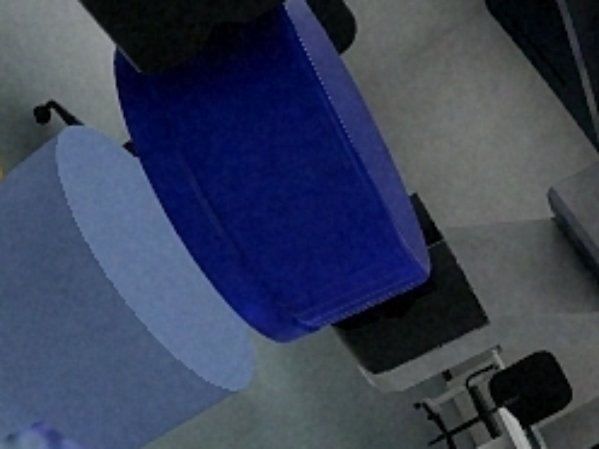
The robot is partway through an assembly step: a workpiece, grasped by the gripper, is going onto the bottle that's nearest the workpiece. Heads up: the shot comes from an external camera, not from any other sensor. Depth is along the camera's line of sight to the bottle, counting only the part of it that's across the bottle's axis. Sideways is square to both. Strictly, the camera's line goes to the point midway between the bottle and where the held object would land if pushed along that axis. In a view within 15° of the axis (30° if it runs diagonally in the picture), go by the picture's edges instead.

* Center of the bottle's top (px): [164, 251]
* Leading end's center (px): [217, 181]
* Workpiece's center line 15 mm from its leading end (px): [334, 123]

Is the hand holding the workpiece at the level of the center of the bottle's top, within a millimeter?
No
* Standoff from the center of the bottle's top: 8.1 mm
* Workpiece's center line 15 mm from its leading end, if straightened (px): [327, 109]
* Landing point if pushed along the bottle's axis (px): [162, 220]
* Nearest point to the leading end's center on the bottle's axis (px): [223, 211]

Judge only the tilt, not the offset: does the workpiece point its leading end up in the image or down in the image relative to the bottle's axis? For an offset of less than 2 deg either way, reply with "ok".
Up

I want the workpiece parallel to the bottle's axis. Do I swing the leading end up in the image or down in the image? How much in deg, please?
Down, 7 deg

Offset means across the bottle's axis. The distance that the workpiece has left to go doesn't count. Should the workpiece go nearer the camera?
Yes

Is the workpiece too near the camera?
No

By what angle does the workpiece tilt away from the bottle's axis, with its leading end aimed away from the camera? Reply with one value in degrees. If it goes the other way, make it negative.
4

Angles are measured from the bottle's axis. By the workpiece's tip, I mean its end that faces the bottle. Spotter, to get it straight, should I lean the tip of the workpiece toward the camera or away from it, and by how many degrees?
Toward the camera, 4°
